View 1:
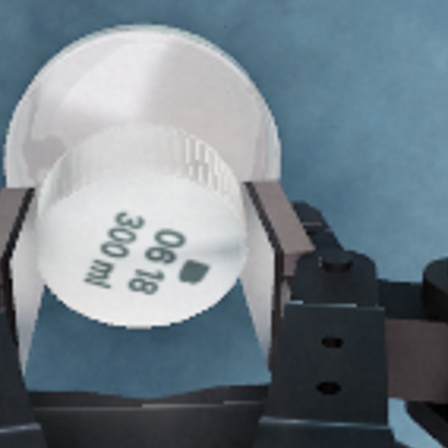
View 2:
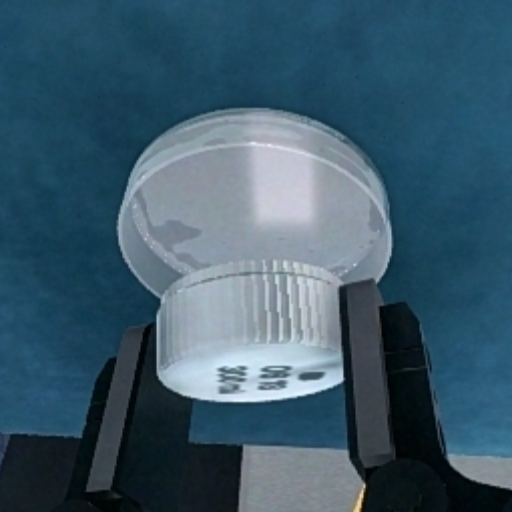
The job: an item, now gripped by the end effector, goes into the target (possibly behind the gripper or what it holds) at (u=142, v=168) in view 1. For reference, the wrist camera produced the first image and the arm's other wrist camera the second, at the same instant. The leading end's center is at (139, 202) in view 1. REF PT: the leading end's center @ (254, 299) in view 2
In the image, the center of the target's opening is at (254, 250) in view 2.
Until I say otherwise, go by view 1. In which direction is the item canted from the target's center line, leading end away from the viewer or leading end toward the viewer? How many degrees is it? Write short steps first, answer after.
If it were straight, the item would be seen about 22° from end-on
It's seen about 38° from end-on
Its tail end leans 38 - 22 = 16° away from the viewer, so its leading end points toward the viewer
Answer: 16 deg toward
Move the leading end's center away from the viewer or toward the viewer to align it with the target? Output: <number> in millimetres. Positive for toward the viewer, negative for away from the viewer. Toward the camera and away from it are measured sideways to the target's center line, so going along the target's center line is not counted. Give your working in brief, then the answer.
View 1: leading end at (139, 202), target at (142, 168)
View 2: leading end at (254, 299), target at (254, 250)
Let g be the gap along the axis, d the offset away from view 1's camera, and s the offset to the right in view 1
s ≈ -0.5 mm
In view 1 it looks 6.9 mm out along the axis: 0.33 g + 0.94 d = 6.9
In view 2 it looks 10.4 mm out along the axis: 0.75 g + 0.62 d - 0.26 s = 10.4
Solving: g = 10.7 mm, d = 3.6 mm
Answer: 3.6
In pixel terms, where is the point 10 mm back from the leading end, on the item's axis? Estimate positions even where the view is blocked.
(141, 233)
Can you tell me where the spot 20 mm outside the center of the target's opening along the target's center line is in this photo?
(142, 203)
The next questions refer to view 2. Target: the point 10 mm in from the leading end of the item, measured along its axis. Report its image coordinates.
(257, 343)
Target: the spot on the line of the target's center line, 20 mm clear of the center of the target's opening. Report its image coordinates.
(248, 324)
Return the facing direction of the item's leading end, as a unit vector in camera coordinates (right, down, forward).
[-0.07, -0.90, 0.44]
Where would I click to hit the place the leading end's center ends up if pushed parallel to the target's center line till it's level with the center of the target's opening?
(257, 260)
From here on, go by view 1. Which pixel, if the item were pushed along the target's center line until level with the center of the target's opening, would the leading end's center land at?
(140, 183)
